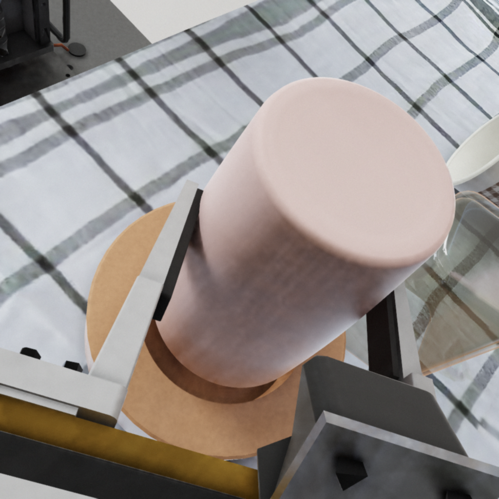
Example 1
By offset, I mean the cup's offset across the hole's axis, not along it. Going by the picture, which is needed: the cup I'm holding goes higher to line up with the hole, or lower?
lower

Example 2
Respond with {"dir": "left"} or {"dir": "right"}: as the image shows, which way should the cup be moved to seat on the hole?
{"dir": "left"}

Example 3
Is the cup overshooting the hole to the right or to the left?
right
